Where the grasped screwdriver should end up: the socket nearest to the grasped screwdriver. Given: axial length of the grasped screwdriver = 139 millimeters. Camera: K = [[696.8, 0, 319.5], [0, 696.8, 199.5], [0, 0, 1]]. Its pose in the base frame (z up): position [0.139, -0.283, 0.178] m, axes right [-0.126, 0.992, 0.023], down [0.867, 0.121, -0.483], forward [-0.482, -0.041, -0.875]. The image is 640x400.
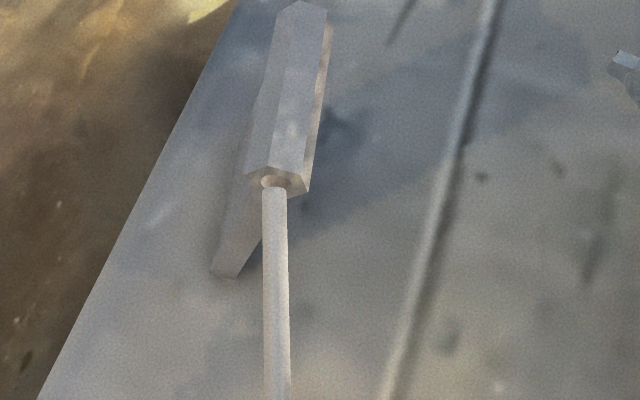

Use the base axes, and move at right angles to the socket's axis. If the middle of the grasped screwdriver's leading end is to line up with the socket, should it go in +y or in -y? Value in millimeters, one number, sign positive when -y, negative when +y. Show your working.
Move right ≈ 0.2 mm, along [0.00, 0.99, -0.12]
Move away from the camera ≈ 11.2 mm, along [0.00, -0.12, -0.99]
y: 0.2 × 0.99 + 11.2 × -0.12 = -1.1 mm
Final answer: 1.1

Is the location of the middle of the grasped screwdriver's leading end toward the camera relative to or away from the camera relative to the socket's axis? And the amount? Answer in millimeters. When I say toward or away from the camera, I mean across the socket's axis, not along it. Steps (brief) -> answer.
Leading end at (274, 189), socket at (276, 183)
Gap along the axis ≈ 7.7 mm
Pushed straight in, it lands at (280, 154)
Its miss has a component of 29.5 px toward the camera
Scale that way ≈ 2.65 px/mm
Offset = 29.5 / 2.65 = 11.1 mm
Final answer: toward, 11.1 mm

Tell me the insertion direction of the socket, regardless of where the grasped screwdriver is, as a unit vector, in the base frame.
[-1.00, 0.00, 0.00]

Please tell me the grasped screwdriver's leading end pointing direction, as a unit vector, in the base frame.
[-0.97, -0.17, 0.15]

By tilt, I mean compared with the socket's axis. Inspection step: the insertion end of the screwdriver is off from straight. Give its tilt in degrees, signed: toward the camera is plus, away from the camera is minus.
8°

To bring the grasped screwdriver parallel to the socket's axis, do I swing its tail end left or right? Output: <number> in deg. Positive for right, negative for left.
-11

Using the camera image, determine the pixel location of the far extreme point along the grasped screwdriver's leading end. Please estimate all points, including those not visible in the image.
(273, 194)

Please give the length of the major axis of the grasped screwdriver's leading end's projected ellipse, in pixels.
24 px

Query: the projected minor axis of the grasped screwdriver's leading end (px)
9 px

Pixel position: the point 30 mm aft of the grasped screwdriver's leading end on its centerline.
(277, 358)

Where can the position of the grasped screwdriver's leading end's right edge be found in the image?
(286, 189)

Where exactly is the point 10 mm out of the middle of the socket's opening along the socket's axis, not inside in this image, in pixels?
(268, 227)

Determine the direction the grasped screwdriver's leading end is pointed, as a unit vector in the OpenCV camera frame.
[-0.04, -0.94, 0.34]

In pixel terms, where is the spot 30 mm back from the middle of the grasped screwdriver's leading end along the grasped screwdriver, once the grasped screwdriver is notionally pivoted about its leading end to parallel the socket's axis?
(244, 351)
